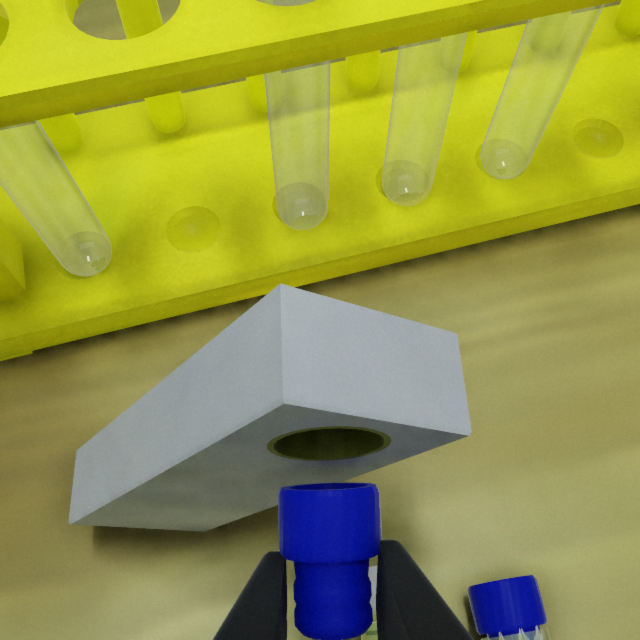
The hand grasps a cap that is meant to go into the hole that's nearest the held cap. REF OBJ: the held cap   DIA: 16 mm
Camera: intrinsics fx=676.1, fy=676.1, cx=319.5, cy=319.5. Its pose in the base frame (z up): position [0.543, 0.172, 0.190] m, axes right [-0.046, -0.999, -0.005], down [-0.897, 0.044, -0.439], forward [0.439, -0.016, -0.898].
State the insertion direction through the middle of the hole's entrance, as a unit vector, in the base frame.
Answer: [1.00, 0.00, 0.00]
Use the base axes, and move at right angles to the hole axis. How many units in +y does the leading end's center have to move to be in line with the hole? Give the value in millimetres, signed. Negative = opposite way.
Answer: -0.3
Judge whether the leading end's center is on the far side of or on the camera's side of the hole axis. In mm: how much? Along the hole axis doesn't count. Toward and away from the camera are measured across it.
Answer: 5.7 mm to the far side
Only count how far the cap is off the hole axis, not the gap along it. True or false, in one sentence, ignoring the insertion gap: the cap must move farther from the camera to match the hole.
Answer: False, it must not move farther from the camera.
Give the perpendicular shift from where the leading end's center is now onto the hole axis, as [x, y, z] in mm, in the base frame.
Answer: [0.0, -0.3, 5.7]
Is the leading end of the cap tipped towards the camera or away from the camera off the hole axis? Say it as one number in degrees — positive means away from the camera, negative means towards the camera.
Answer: -16
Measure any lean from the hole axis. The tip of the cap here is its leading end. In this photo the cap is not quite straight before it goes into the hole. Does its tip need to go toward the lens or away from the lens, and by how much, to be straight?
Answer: Away from the lens, 16°
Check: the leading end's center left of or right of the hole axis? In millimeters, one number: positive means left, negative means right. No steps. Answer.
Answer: 0.4
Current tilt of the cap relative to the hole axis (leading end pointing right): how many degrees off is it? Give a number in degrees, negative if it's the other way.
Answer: 1
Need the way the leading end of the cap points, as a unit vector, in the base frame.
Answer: [0.96, -0.01, 0.28]
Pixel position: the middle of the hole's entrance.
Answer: x=329, y=444
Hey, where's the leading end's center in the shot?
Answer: x=328, y=486
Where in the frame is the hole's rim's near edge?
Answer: x=328, y=428
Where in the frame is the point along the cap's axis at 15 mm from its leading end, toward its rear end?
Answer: x=332, y=586
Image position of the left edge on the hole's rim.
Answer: x=273, y=447
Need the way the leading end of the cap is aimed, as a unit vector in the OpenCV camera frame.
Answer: [-0.04, -0.99, 0.17]
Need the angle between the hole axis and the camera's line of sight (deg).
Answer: 74
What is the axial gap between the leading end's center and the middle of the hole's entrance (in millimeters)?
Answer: 5.1
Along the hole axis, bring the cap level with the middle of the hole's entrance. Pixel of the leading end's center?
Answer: x=326, y=454
